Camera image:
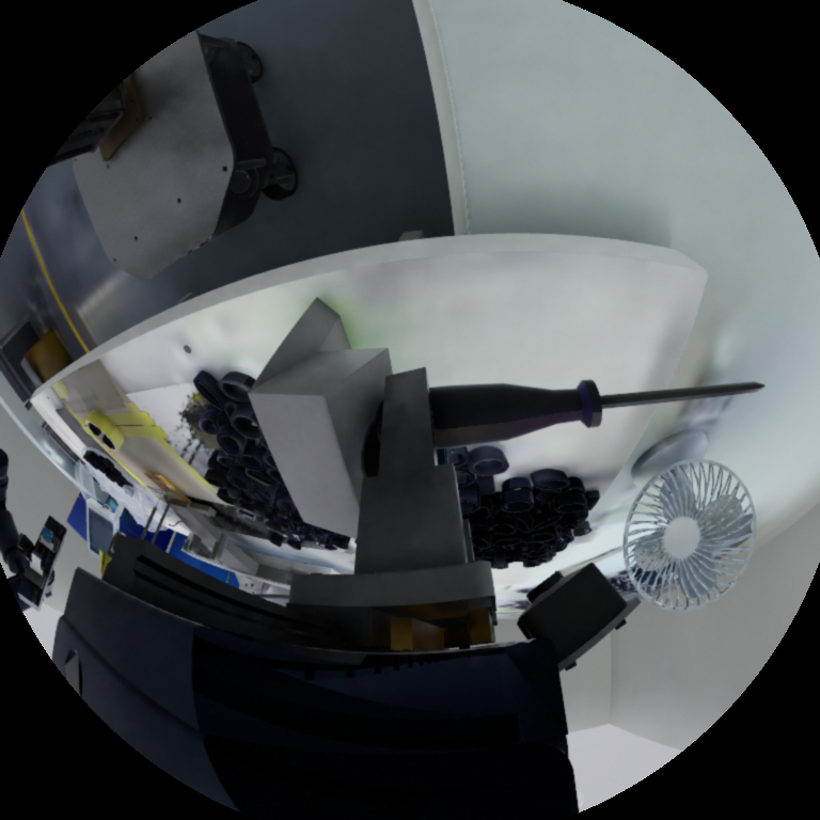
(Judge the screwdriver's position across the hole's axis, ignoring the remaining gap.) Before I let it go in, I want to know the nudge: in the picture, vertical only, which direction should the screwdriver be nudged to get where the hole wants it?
Down

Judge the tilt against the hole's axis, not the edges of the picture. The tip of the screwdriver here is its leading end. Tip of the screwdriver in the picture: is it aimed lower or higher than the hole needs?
lower

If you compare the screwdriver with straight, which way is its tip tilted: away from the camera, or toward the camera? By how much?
Toward the camera, 2 degrees

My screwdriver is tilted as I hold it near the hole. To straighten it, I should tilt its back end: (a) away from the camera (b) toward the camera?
b

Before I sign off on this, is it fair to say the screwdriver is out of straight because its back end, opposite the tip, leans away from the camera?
Yes

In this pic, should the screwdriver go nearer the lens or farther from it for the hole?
Farther
